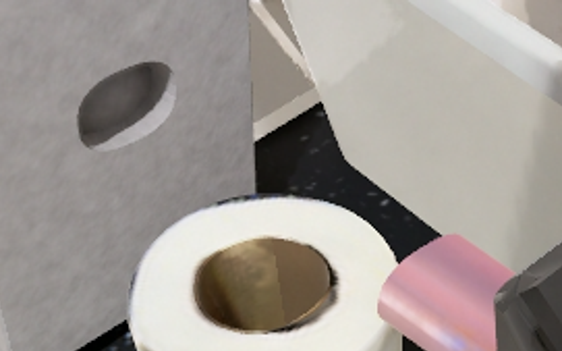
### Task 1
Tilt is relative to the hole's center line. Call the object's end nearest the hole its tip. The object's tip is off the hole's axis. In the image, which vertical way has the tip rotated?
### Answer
Up
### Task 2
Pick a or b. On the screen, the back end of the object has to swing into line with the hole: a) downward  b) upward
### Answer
b
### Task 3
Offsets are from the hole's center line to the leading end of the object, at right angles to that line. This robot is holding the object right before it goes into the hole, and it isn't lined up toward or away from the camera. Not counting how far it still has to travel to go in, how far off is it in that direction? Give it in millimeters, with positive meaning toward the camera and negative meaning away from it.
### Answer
+3 mm
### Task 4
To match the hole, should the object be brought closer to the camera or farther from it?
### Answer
Farther
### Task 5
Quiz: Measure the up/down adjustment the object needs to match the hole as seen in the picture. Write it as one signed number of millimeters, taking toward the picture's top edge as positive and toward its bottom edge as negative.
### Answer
-4 mm
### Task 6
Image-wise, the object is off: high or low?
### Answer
High
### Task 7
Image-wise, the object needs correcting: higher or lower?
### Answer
Lower
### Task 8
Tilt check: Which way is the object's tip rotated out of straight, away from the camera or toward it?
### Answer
The tip is rotated 2.3° away from the camera.
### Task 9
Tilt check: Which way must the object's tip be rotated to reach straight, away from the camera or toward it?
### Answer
The tip must be rotated 2.3° toward the camera.
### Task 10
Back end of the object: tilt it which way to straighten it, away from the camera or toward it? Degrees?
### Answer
Away from the camera, 2.3°
